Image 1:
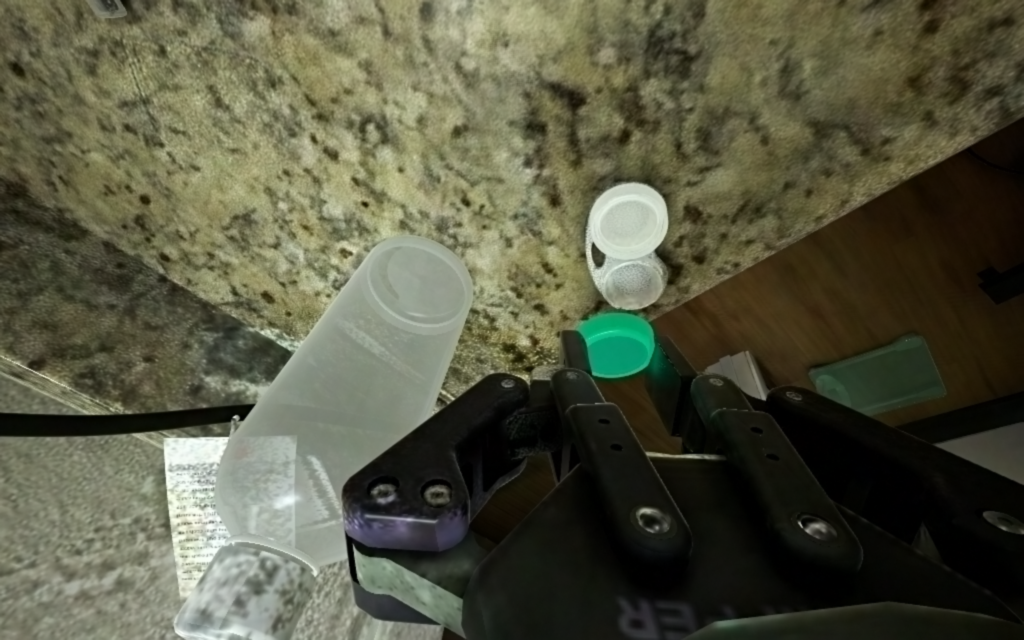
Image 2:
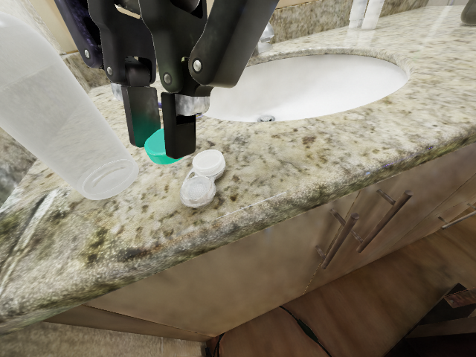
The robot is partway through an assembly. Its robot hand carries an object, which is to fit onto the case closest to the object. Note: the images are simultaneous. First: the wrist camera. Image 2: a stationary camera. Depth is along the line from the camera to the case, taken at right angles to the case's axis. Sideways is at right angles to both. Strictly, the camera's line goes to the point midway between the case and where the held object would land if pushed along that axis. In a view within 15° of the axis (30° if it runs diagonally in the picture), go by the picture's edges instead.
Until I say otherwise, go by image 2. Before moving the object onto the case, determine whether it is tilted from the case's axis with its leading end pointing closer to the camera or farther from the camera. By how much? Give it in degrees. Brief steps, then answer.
If it were straight, the object would be seen about 60° from end-on
It's seen about 52° from end-on
Its tail end leans 60 - 52 = 8° closer to the camera, so its leading end points farther from the camera
Final answer: 8° farther

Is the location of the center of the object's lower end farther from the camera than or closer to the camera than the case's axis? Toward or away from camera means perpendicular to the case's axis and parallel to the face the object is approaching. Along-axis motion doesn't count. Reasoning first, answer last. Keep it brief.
Image 2: leading end at (170, 148), case at (195, 186)
Image 1: leading end at (612, 339), case at (632, 287)
Let g be the gap along the axis, d the offset away from image 2's camera, and s the offset to the right in image 2
s ≈ -4.9 mm
In image 2 it looks 33.2 mm out along the axis: 0.72 g + 0.69 d + 0.02 s = 33.2
In image 1 it looks 19.2 mm out along the axis: 0.61 g - 0.62 d - 0.5 s = 19.2
Solving: g = 37.1 mm, d = 9.5 mm
Final answer: farther

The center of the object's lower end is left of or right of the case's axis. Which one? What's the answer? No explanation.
left
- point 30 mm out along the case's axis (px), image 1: (637, 332)
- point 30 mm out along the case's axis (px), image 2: (183, 160)
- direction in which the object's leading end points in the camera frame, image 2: [0.10, 0.58, 0.81]
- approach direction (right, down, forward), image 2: [0.14, 0.69, 0.71]
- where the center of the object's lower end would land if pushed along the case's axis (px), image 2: (187, 182)
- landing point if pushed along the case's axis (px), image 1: (609, 282)

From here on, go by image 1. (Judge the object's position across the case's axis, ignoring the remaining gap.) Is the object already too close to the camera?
Yes
